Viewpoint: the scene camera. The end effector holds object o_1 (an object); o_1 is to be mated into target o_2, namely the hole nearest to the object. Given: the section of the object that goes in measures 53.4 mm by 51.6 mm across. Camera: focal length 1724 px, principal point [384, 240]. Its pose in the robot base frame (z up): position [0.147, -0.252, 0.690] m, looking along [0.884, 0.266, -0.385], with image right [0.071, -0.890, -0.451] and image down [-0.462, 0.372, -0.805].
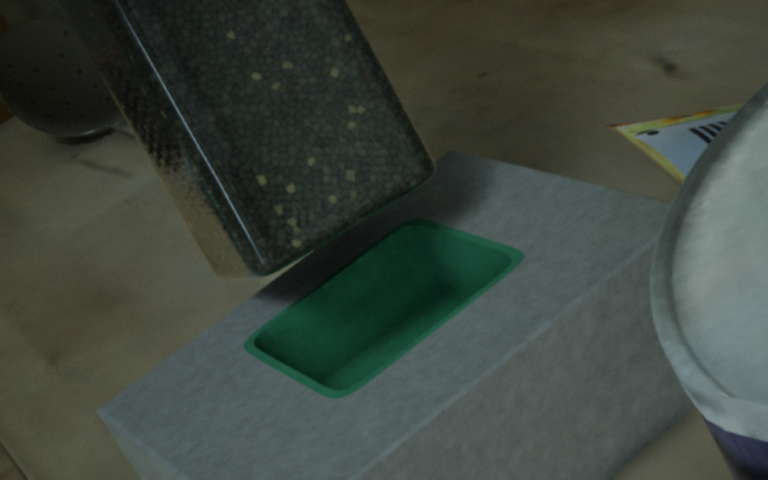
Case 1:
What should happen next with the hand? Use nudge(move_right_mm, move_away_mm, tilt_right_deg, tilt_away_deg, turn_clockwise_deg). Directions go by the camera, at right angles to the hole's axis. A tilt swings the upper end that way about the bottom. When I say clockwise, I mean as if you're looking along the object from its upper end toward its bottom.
nudge(2.2, -23.7, 0, -16, -2)

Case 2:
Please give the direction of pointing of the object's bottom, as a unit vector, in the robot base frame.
[-0.26, -0.08, -0.96]

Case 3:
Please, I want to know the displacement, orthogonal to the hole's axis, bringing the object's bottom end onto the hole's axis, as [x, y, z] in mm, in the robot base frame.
[-21.8, -9.5, 0.0]

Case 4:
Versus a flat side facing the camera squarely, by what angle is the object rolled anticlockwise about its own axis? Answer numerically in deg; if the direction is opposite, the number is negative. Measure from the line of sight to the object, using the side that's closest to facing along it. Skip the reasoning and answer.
+15
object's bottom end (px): [326, 230]
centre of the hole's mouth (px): [378, 301]
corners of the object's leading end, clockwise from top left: [217, 284], [379, 188], [445, 172], [265, 280]
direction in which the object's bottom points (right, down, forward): [0.48, 0.87, 0.11]
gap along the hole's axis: 12.8 mm
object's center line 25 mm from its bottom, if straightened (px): [278, 146]
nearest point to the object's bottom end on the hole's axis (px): [353, 258]
